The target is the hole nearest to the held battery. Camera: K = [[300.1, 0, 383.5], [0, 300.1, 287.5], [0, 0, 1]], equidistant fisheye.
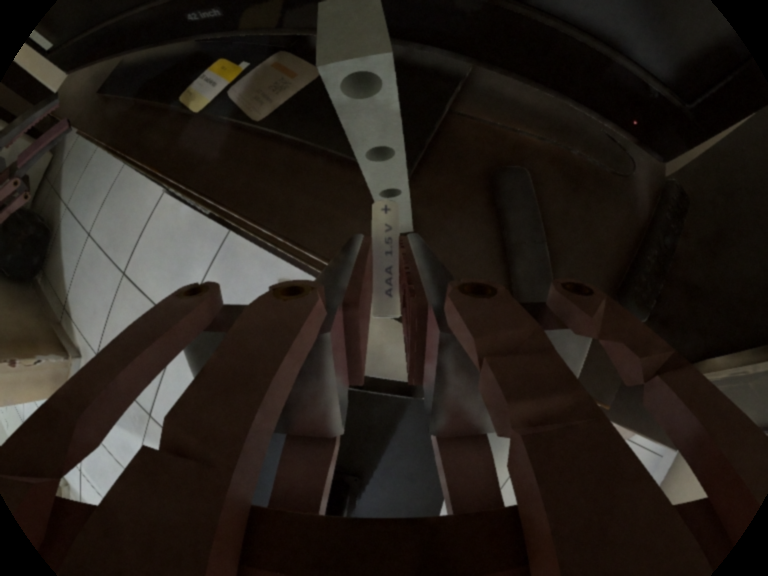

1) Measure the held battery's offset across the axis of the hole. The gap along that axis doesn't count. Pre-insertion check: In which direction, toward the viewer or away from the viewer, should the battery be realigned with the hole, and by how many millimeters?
Toward the viewer, 3 mm
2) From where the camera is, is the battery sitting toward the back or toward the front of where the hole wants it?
back
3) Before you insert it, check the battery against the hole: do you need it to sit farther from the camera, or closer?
Closer
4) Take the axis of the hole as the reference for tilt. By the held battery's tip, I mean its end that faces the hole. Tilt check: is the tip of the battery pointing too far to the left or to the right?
right
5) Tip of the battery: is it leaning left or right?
Right.
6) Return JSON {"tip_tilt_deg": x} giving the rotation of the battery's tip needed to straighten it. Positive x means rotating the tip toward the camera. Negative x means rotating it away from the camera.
{"tip_tilt_deg": 2}
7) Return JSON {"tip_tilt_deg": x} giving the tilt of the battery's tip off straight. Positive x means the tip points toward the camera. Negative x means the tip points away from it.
{"tip_tilt_deg": -2}
